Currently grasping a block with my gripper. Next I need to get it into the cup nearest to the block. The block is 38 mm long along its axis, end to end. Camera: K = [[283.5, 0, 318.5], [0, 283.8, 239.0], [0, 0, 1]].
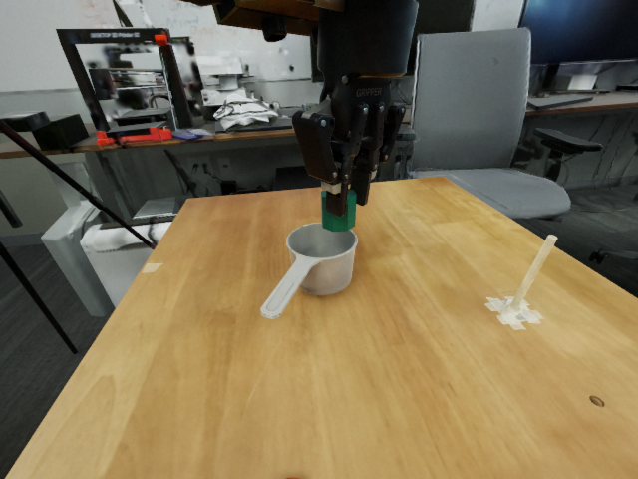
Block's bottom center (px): (338, 224)
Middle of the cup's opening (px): (321, 238)
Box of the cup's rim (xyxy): [288, 223, 355, 257]
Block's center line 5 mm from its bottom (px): (338, 220)
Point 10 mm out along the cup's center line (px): (321, 231)
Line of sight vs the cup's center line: 58.9°
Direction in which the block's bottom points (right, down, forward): [0.03, 0.88, 0.48]
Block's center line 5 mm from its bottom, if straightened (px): (338, 220)
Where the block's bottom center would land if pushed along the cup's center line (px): (338, 240)
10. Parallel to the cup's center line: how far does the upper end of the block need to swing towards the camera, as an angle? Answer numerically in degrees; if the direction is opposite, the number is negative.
2.4
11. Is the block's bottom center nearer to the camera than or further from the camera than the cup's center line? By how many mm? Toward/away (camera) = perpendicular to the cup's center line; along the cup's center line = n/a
Hard to tell from this view: somewhere between 12 mm nearer and 2 mm nearer. I'd look again from closer, or from another side.
